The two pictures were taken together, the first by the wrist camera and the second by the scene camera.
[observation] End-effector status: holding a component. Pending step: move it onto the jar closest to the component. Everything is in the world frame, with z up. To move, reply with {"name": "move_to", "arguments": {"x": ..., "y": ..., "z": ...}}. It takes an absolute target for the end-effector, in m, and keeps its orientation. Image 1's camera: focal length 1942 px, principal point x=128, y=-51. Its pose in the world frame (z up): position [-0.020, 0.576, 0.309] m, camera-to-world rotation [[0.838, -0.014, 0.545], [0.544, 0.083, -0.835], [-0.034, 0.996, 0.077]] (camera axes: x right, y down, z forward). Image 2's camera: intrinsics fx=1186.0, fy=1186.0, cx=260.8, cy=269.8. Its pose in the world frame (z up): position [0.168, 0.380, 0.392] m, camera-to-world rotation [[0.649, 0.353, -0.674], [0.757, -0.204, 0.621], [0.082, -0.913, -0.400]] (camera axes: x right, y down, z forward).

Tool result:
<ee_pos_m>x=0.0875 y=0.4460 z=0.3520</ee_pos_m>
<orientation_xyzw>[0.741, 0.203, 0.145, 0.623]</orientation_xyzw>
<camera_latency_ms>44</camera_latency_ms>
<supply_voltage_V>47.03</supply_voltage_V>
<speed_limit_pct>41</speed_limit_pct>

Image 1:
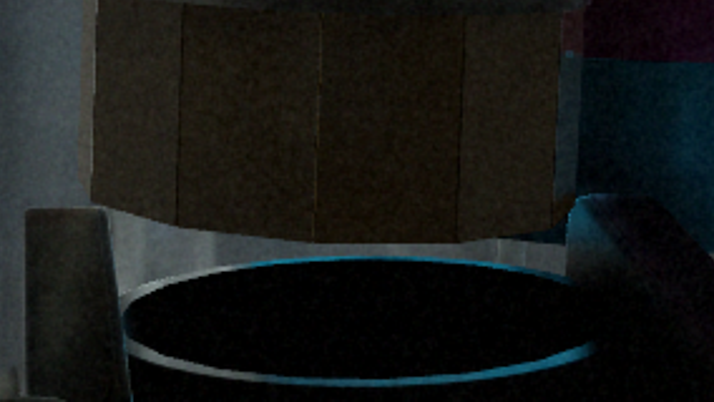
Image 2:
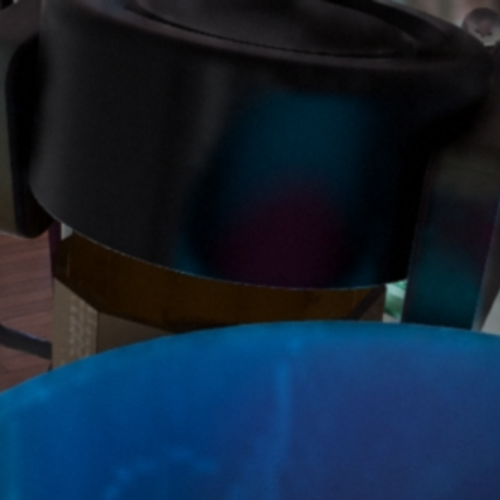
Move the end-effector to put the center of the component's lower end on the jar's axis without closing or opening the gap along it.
{"name": "move_to", "arguments": {"x": 0.0796, "y": 0.4504, "z": 0.3520}}

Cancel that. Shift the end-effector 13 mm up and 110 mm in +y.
{"name": "move_to", "arguments": {"x": 0.0875, "y": 0.5560, "z": 0.3650}}
